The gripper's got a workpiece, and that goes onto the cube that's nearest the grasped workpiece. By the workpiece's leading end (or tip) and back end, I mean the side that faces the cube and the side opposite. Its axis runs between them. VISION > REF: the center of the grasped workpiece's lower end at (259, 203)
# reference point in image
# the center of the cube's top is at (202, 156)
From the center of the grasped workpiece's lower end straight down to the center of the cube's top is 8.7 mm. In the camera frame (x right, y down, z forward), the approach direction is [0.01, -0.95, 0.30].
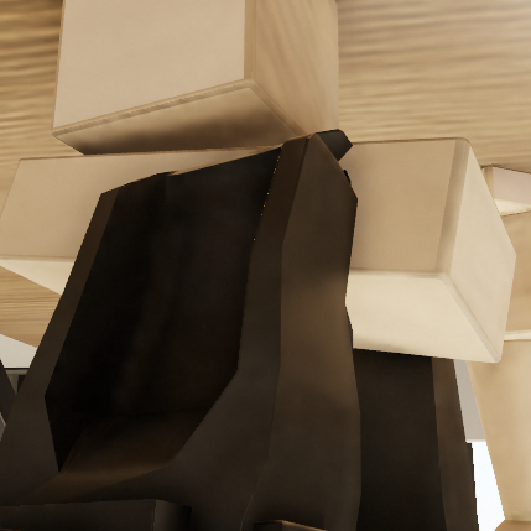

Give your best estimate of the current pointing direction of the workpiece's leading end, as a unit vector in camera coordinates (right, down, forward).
[0.22, -0.92, 0.32]
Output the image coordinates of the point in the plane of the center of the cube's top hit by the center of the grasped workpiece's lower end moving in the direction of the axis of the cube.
(260, 141)
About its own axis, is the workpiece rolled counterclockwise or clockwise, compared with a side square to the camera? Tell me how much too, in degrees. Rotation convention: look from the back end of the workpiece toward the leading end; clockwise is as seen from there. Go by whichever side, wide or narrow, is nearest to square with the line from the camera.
34° counterclockwise
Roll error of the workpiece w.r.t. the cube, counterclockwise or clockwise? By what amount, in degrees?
2° counterclockwise
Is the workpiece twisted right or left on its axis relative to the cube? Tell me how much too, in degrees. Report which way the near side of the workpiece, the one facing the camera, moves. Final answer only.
2° left
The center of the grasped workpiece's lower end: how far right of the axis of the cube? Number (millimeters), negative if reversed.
7.7
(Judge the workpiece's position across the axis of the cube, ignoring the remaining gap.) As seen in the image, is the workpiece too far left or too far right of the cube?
Too far right
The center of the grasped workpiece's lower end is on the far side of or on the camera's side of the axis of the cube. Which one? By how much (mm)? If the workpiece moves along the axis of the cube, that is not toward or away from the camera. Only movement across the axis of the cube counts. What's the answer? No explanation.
5.2 mm to the camera's side
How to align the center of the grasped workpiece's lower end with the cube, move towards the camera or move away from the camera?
away
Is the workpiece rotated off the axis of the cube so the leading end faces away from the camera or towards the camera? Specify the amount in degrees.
1° away
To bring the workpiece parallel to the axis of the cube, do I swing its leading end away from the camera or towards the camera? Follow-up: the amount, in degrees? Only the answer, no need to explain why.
1° towards
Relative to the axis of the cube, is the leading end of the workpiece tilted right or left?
right
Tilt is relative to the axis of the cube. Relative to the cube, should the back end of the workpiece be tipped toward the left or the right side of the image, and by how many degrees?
Toward the right side, 13 degrees
